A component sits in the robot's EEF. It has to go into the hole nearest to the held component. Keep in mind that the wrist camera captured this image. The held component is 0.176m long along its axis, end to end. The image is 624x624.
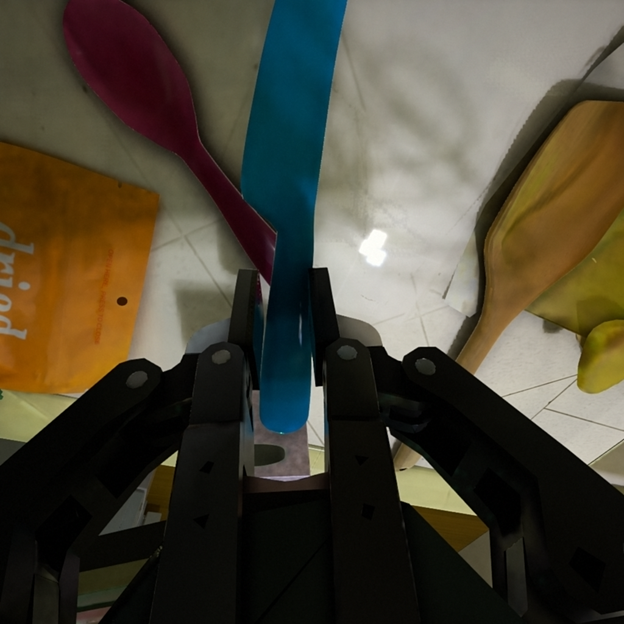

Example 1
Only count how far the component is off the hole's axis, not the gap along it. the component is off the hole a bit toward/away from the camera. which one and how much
away, 4.0 mm
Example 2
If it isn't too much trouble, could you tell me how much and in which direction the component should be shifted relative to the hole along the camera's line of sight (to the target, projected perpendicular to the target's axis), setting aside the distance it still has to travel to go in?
4.0 mm toward the camera
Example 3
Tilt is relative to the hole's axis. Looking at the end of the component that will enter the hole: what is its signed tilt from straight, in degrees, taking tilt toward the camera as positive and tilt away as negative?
4°
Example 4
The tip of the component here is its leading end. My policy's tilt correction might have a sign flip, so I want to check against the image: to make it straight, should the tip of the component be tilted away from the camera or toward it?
The tip should be tilted away from the camera.
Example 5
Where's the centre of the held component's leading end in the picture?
[283, 430]
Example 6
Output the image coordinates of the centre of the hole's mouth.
[256, 454]
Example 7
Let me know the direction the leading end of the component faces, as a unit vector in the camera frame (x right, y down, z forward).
[-0.08, 0.85, 0.52]
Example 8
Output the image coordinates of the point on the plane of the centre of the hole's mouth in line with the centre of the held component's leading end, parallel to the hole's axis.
[283, 446]
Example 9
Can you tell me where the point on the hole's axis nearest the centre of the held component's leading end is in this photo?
[256, 438]
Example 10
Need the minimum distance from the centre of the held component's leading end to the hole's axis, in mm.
13.3 mm
